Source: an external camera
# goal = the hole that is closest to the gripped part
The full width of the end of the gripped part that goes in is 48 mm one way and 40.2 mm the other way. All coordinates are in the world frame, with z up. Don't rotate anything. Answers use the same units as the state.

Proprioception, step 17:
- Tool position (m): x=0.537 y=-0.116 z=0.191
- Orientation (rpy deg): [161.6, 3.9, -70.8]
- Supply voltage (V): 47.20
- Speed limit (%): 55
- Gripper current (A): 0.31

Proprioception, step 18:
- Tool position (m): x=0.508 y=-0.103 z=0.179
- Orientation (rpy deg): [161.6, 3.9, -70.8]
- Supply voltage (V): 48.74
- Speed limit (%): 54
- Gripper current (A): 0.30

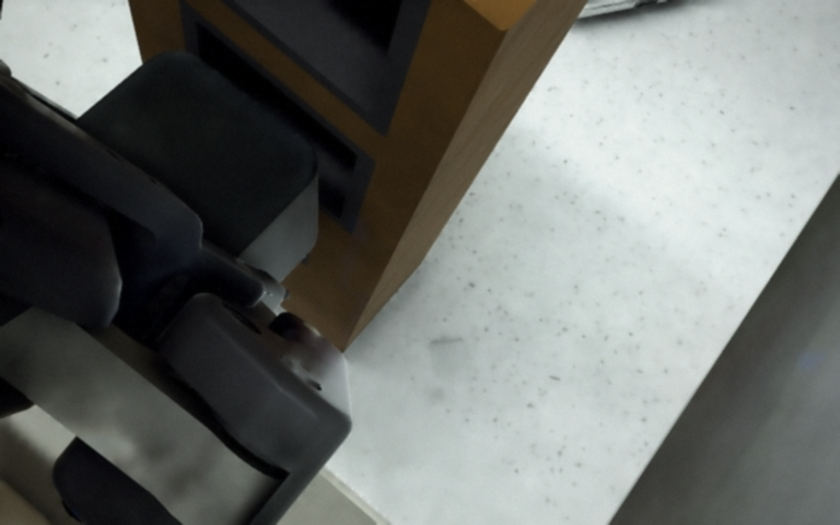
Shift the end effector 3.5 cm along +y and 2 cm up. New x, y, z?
x=0.508 y=-0.068 z=0.199
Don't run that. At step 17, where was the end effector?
x=0.537 y=-0.116 z=0.191
